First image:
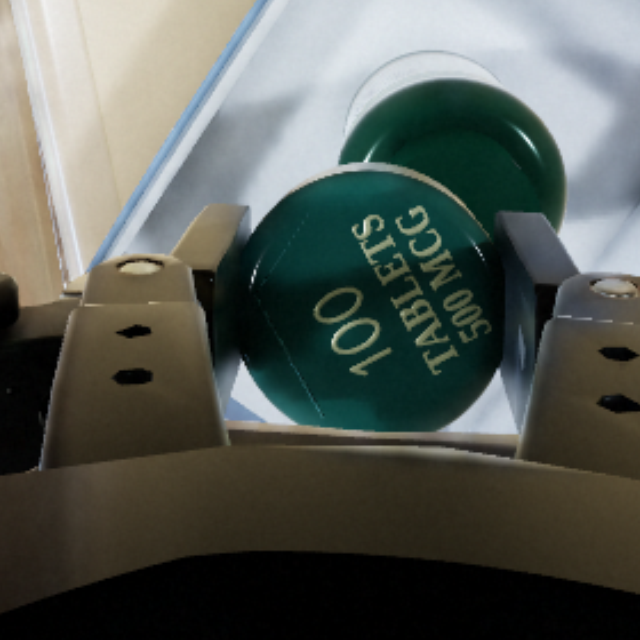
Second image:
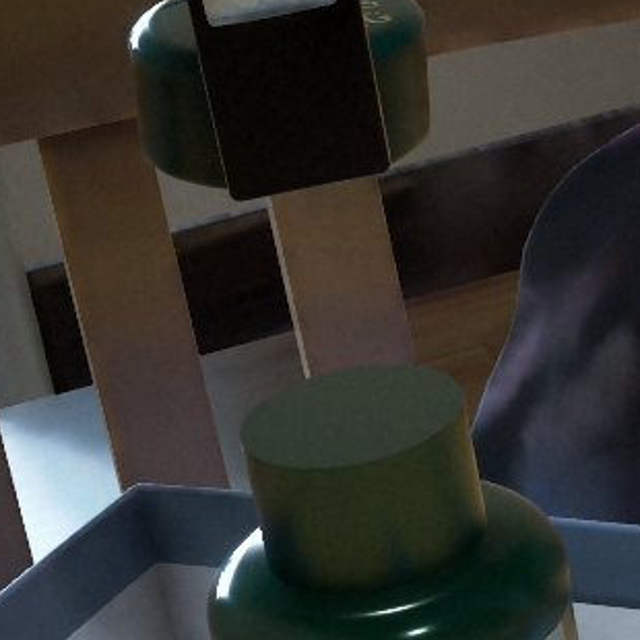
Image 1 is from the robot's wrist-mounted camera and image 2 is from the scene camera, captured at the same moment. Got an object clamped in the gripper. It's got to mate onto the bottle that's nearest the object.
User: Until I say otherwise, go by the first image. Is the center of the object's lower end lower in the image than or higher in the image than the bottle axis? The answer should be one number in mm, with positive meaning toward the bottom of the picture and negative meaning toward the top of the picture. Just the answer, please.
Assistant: 1.5
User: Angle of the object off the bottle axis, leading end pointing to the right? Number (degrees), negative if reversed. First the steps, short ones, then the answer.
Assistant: Leading end at (370, 285)
10 mm back along its center line: (369, 299)
If it were straight, that would be at (369, 306)
The difference has a component of 0.5 px to the left
At about 6.73 px/mm, that's 0.5 / 6.73 = 0.1 mm
Its back end leans asin(0.1 / 10) = 1° that way, so its leading end points to the right
=> 1
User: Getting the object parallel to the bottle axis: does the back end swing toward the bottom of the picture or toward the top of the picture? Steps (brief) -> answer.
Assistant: Leading end at (370, 285)
10 mm back along its center line: (369, 299)
If it were straight, that would be at (369, 306)
The difference has a component of 6.9 px toward the top of the picture
At about 6.46 px/mm, that's 6.9 / 6.46 = 1.1 mm
Its back end leans asin(1.1 / 10) = 6° that way, so its leading end points toward the bottom of the picture
=> down
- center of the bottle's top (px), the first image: (460, 223)
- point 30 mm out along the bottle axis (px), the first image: (475, 270)
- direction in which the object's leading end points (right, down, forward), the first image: [0.10, -0.02, 0.99]
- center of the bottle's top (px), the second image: (351, 414)
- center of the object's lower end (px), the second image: (286, 138)
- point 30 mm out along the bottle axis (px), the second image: (310, 214)
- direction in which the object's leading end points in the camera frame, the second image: [0.05, 0.91, 0.42]
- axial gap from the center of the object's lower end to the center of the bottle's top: 34.7 mm
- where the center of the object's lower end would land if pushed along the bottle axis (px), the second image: (333, 365)
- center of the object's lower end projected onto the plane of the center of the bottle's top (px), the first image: (371, 228)
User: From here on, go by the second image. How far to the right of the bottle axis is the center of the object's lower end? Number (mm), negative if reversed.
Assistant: -1.1
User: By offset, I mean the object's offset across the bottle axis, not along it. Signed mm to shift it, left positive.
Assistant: -1.1 mm
